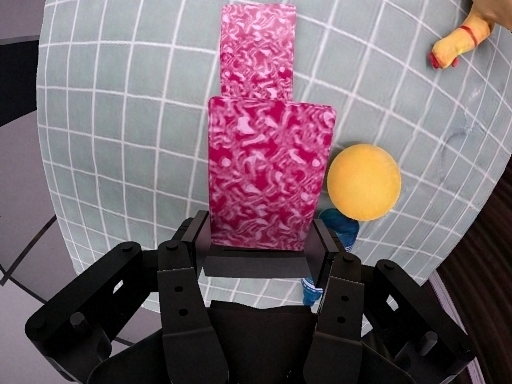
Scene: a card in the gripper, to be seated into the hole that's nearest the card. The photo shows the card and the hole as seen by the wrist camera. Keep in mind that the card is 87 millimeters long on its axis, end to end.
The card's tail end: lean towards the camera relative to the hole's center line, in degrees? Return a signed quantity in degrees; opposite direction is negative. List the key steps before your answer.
If it were straight, the card would be seen about 44° from end-on
It's seen about 44° from end-on
Its tail end leans 44 - 44 = 0°
=> 0
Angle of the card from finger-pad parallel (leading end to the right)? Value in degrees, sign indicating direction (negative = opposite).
0
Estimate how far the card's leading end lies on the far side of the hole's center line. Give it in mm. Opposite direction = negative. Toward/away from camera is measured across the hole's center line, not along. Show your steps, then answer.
Leading end at [257, 248], hole at [256, 250]
Gap along the axis ≈ 23.0 mm
Pushed straight in, it lands at [257, 271]
Its miss has a component of 21.0 px nearer to the camera
Scale that way ≈ 1.05 px/mm
Offset = 21.0 / 1.05 = 20.0 mm
=> -20.0
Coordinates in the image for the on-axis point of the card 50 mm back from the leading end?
[266, 175]
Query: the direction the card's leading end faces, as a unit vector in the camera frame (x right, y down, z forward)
[-0.08, 0.85, 0.53]
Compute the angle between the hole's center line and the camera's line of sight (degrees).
43 deg
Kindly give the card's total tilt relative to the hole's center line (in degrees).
5 deg
